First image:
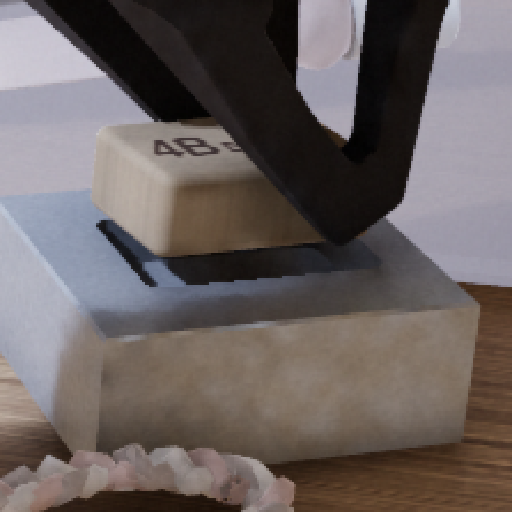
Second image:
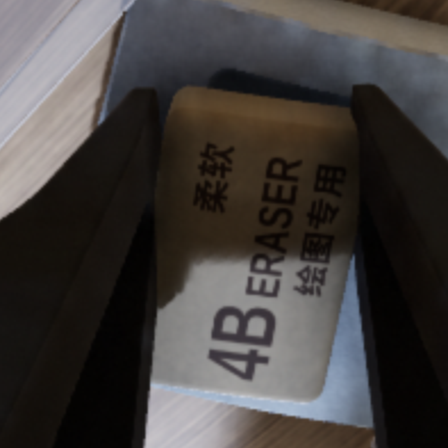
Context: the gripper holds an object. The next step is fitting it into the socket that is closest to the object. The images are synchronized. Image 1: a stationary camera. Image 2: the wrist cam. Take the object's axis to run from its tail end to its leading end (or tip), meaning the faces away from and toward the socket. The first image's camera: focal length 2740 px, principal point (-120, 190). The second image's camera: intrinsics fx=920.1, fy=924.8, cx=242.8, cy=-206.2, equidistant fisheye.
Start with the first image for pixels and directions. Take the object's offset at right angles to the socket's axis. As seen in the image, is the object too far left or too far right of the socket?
Too far left
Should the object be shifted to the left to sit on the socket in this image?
No
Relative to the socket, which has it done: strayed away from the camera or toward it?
away
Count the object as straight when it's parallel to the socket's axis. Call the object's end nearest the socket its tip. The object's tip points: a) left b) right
a
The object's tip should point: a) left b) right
b
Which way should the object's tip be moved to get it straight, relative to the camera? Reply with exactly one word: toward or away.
away
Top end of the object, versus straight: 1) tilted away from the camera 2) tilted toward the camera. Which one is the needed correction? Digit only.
2
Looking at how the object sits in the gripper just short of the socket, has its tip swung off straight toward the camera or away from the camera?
Its tip has swung 3° toward the camera.
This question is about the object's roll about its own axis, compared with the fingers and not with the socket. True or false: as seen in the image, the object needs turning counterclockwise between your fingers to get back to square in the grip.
True
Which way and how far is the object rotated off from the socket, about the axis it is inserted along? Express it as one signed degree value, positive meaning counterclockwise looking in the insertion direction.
+6°
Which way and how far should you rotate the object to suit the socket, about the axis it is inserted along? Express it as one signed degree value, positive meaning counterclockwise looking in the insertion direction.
-6°
